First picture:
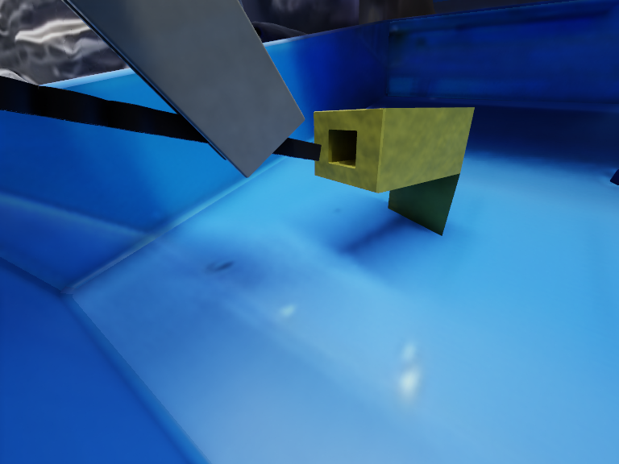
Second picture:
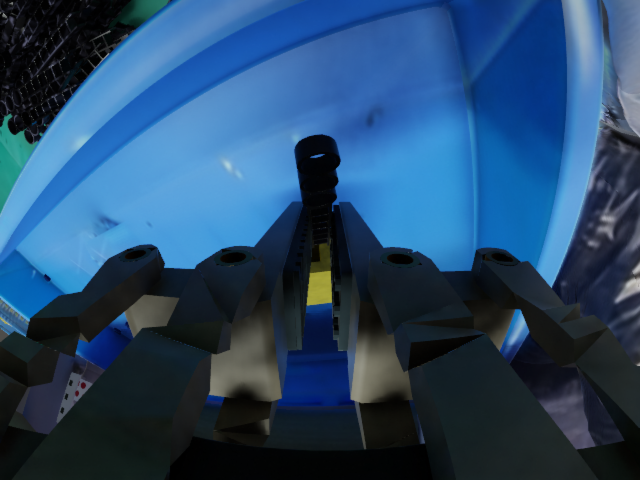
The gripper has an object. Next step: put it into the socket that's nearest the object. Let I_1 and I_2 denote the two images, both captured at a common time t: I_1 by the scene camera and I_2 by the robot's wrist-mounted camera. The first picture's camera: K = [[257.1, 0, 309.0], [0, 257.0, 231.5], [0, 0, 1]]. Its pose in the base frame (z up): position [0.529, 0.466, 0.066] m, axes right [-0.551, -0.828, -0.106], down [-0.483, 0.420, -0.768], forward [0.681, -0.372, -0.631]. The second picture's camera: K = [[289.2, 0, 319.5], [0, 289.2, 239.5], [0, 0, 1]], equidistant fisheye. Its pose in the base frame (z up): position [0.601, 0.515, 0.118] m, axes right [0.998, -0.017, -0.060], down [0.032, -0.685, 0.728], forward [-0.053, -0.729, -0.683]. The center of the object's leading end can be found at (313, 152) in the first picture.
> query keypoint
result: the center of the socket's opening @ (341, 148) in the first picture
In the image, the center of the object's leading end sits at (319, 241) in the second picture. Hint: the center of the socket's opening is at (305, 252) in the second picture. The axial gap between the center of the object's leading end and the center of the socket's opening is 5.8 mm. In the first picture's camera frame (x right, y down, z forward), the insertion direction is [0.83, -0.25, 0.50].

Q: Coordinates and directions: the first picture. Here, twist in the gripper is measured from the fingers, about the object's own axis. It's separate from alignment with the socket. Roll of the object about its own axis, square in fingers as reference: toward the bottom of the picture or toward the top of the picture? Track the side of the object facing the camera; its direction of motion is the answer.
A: Up
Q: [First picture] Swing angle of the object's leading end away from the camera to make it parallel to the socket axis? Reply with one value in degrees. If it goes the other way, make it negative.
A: -2
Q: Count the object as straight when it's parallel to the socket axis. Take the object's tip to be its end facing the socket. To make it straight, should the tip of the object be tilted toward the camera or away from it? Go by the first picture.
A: The tip should be tilted 2° toward the camera.
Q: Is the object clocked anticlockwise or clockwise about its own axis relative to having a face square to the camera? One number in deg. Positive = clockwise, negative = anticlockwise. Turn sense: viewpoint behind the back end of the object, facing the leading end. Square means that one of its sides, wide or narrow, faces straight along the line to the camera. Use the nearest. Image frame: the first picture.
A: -3
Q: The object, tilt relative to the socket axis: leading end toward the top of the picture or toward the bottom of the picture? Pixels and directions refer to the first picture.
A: Down
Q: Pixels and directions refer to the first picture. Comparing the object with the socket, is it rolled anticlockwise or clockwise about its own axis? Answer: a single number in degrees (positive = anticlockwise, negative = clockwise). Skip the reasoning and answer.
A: 3
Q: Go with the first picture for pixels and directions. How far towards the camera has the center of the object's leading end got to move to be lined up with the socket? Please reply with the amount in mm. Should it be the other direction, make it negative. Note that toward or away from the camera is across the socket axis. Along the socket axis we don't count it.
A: 6.7
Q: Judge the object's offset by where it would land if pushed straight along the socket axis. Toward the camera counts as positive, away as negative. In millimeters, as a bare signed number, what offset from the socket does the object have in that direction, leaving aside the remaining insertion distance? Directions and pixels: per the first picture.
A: -6.7
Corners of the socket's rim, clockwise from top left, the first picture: (328, 129), (357, 130), (355, 168), (328, 163)
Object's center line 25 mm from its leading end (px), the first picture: (234, 137)
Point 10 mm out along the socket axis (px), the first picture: (314, 151)
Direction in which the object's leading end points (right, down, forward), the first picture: [0.81, -0.03, 0.59]
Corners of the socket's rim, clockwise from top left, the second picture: (290, 244), (318, 241), (321, 261), (292, 264)
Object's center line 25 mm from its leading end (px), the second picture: (319, 220)
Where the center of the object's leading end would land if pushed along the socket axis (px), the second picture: (320, 248)
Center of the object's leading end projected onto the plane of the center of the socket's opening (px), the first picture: (328, 150)
